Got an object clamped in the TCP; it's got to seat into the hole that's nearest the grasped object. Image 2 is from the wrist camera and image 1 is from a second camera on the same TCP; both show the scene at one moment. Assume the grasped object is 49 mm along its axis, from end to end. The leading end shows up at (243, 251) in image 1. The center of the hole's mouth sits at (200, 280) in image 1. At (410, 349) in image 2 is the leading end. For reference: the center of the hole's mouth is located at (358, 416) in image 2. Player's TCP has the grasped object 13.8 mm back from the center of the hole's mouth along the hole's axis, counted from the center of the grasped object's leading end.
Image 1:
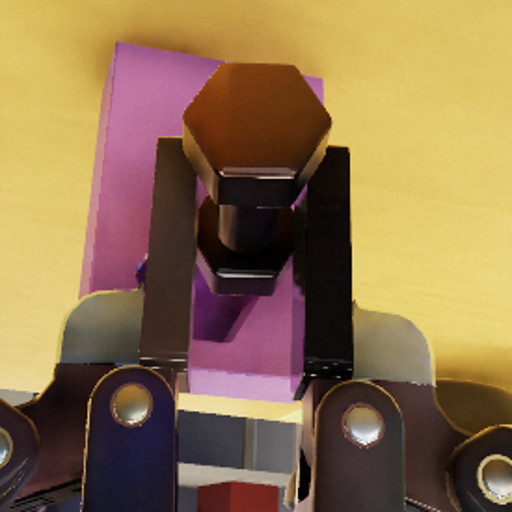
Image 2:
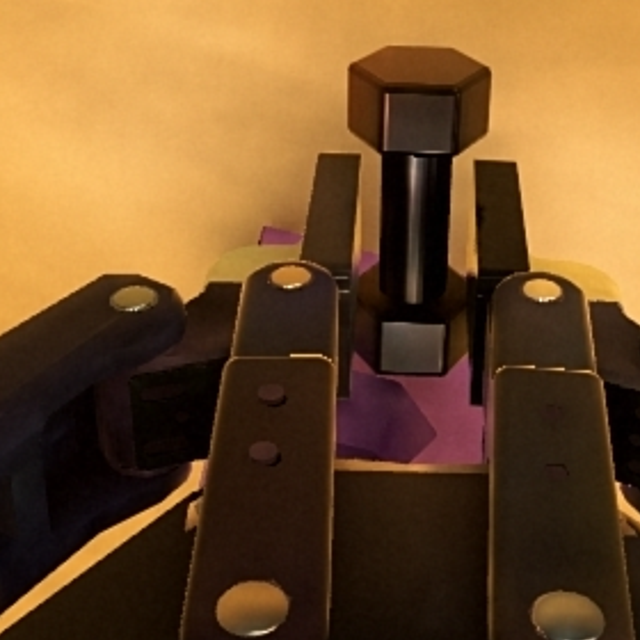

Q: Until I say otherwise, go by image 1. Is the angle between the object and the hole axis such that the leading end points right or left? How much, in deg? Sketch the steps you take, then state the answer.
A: Leading end at (243, 251)
30 mm back along its center line: (251, 178)
If it were straight, that would be at (297, 189)
The difference has a component of 44.1 px left
At about 5.93 px/mm, that's 44.1 / 5.93 = 7.4 mm
Its rear end leans asin(7.4 / 30) = 14° that way, so its leading end points right
=> right, 14°
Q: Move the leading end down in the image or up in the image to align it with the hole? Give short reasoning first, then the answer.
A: Leading end at (243, 251), hole at (200, 280)
Gap along the axis ≈ 13.8 mm
Pushed straight in, it lands at (224, 273)
Its miss has a component of 8.3 px up in the image
Scale that way ≈ 4.66 px/mm
Offset = 8.3 / 4.66 = 1.8 mm
=> down
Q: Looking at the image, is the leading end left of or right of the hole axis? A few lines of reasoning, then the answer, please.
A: Leading end at (243, 251), hole at (200, 280)
Gap along the axis ≈ 13.8 mm
Pushed straight in, it lands at (224, 273)
Its miss has a component of 24.0 px right
Scale that way ≈ 4.71 px/mm
Offset = 24.0 / 4.71 = 5.1 mm
=> right
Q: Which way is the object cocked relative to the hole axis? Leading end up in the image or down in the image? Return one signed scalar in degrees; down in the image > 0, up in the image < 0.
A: 3
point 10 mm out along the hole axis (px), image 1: (212, 264)
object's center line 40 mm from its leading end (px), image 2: (418, 122)
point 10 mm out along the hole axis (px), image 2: (374, 368)
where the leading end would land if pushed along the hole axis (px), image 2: (387, 415)
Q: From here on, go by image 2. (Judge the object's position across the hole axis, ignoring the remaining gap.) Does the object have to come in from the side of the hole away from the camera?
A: Yes
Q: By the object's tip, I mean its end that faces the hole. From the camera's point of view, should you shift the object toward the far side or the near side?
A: The near side
